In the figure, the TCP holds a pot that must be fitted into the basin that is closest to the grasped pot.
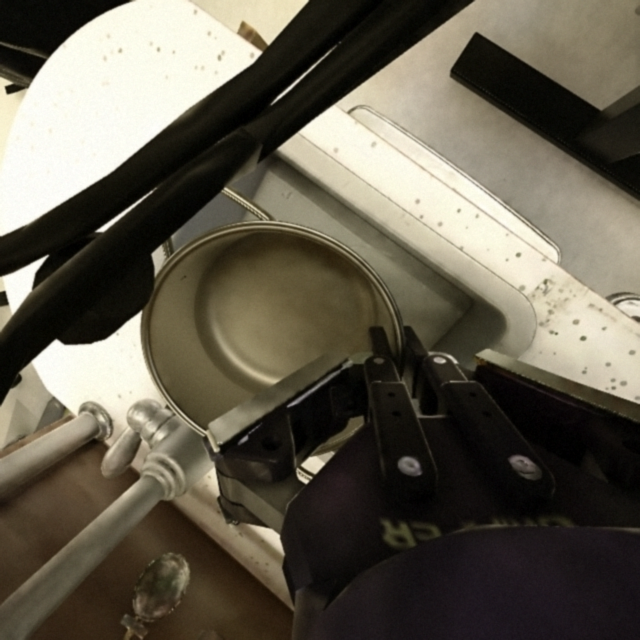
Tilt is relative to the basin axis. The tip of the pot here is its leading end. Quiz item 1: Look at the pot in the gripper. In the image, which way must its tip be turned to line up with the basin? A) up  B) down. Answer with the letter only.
B
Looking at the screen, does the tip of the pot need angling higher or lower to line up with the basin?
Lower
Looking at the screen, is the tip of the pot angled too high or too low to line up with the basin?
Too high
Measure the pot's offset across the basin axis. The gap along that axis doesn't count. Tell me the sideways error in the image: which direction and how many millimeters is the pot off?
Left, 1 mm
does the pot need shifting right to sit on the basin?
yes
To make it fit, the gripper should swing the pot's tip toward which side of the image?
Right
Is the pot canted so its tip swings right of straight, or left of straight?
Left
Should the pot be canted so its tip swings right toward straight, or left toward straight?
Right
